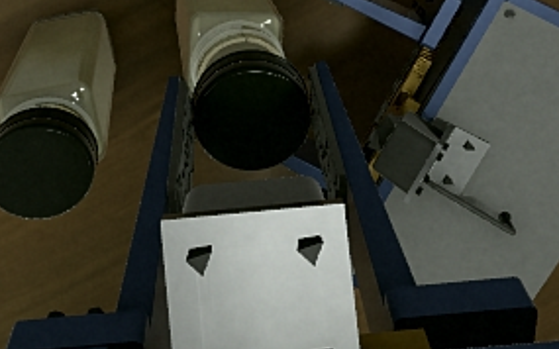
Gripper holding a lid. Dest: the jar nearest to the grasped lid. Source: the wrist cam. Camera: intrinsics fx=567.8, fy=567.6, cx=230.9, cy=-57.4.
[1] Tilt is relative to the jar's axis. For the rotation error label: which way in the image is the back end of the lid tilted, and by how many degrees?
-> Left, 6.9°

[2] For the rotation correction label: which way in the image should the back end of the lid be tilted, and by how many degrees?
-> Right, 6.9°
